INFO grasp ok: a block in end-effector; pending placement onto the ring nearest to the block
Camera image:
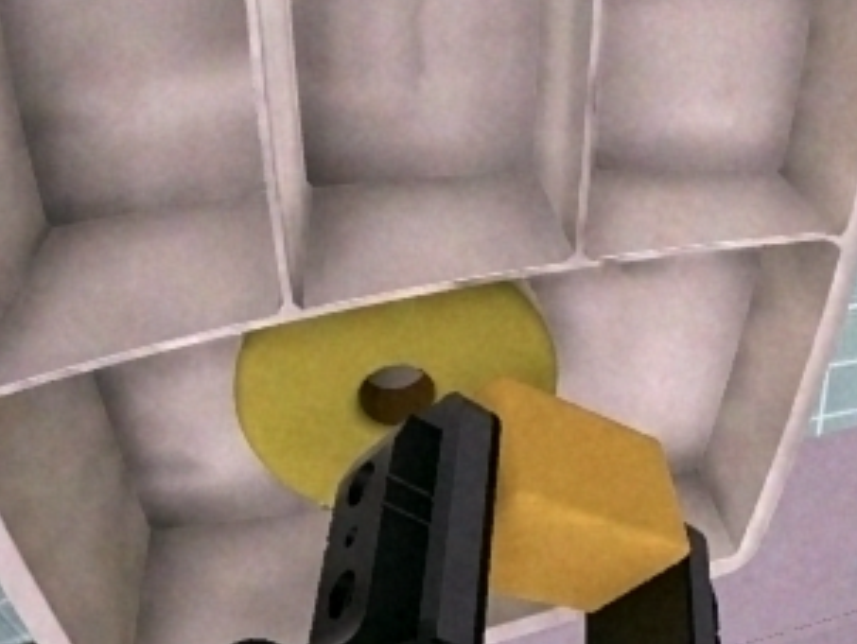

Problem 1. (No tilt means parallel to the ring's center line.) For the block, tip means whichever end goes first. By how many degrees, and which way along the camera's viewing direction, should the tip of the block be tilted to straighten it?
14° away from the camera

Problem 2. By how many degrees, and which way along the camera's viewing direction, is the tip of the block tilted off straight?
14° toward the camera

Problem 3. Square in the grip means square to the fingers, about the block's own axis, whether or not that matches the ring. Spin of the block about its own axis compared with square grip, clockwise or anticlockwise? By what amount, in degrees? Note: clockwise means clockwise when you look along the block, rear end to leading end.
2 degrees anticlockwise

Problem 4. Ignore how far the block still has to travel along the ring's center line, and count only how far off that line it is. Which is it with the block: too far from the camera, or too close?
Too close to the camera, 11.9 mm.

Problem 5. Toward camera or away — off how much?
11.9 mm toward the camera.
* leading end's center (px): x=537, y=444
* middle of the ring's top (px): x=398, y=403
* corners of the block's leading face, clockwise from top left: x=403, y=453, x=496, y=365, x=663, y=437, x=568, y=505
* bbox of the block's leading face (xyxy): [403, 365, 663, 505]
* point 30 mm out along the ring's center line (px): x=409, y=509
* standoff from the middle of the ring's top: 32.9 mm
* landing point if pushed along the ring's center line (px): x=505, y=332
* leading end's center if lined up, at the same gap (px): x=410, y=521
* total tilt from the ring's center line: 14 degrees
